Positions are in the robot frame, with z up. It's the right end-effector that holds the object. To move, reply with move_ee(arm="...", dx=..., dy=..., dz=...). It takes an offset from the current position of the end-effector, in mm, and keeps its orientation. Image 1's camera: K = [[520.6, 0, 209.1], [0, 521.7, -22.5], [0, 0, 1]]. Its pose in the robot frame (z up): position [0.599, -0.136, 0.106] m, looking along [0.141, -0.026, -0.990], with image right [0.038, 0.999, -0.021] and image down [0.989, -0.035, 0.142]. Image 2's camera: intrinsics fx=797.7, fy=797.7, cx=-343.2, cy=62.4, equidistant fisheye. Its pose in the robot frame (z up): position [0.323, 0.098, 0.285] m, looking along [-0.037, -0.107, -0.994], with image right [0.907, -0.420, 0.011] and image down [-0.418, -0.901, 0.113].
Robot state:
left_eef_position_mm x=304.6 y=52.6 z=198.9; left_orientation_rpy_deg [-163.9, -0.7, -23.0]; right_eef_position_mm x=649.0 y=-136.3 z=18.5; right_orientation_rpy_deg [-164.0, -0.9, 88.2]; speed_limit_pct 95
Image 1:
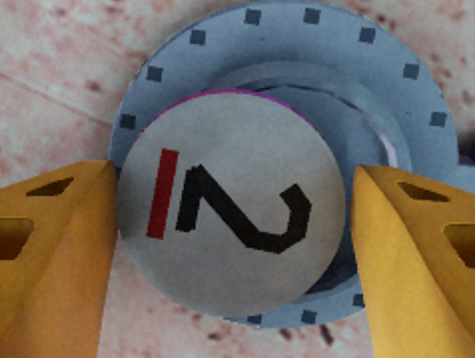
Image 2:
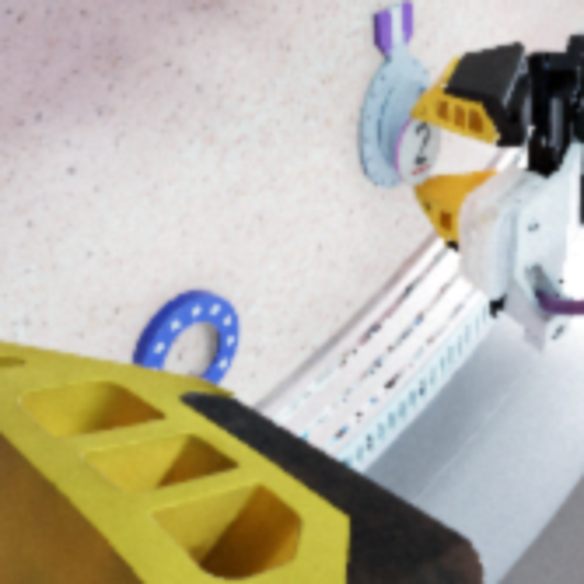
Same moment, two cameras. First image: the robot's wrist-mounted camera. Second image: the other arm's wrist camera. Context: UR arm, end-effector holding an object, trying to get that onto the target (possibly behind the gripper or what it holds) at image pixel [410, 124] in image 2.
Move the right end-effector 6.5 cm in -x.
move_ee(arm="right", dx=-65.0, dy=0.0, dz=0.0)
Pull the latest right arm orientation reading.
[-164.0, -0.9, 88.2]
